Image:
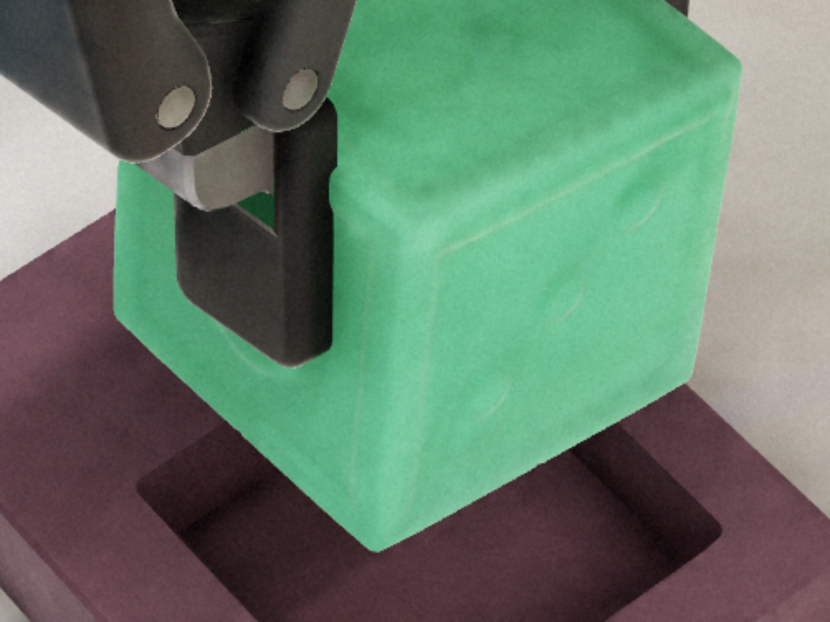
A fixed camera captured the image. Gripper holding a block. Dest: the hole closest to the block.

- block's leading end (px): (401, 350)
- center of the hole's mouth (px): (428, 507)
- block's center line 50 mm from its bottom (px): (425, 45)
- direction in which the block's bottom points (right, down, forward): [-0.05, 0.75, 0.66]
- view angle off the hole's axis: 34.5°
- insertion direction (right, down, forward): [0.04, 0.62, 0.78]
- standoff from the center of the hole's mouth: 34 mm
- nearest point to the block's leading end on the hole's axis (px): (420, 355)
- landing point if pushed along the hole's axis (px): (409, 502)
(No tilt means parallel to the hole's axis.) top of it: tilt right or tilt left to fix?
left
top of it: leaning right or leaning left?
right
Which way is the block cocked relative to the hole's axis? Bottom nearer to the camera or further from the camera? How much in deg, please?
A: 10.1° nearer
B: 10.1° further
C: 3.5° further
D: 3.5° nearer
A
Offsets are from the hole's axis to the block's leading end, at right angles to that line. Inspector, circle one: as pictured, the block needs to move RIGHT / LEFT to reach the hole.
Right
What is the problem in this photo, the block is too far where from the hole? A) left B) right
A
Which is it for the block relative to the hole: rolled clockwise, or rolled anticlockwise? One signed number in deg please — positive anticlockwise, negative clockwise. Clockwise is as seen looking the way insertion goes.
0.8
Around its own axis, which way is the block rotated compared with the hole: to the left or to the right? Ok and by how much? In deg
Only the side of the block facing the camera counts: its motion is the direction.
right, 0.8°
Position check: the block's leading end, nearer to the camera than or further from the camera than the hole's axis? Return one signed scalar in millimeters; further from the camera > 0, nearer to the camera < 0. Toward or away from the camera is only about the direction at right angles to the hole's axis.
1
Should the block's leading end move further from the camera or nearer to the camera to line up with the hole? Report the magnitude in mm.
nearer, 1 mm
